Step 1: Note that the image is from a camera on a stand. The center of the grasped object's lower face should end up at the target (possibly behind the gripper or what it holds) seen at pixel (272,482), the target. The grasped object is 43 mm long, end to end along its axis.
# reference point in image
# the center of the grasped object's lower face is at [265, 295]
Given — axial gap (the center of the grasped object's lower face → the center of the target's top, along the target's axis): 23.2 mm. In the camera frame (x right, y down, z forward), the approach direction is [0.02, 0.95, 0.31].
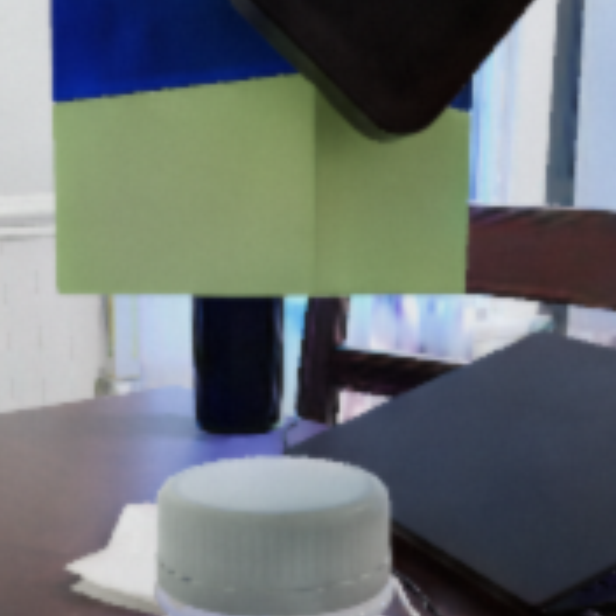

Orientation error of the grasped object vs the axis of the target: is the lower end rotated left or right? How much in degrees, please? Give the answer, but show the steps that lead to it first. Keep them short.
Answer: Lower end at [265, 295]
20 mm back along its center line: [267, 99]
If it were straight, that would be at [264, 97]
The difference has a component of 3.0 px right
At about 9.69 px/mm, that's 3.0 / 9.69 = 0.3 mm
Its tail end leans asin(0.3 / 20) = 1° that way, so its lower end points left
Answer: 1 degree left
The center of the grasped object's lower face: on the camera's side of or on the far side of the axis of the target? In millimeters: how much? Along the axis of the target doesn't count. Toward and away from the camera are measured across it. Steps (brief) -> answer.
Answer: Lower end at [265, 295], target at [272, 482]
Gap along the axis ≈ 23.2 mm
Pushed straight on, it lands at [267, 501]
Its miss has a component of 18.8 px towards the camera
Scale that way ≈ 2.44 px/mm
Offset = 18.8 / 2.44 = 7.7 mm
Answer: 7.7 mm to the camera's side
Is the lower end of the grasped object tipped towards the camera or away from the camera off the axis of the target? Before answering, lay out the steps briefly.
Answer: If it were straight, the grasped object would be seen about 83° from end-on
It's seen about 90° from end-on
Its tail end leans 90 - 83 = 7° away from the camera, so its lower end points towards the camera
Answer: towards
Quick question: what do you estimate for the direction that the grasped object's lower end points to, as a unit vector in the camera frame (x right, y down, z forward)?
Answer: [0.00, 0.98, 0.19]
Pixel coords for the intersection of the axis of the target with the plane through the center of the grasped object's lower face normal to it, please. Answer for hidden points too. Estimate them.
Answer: [271, 286]
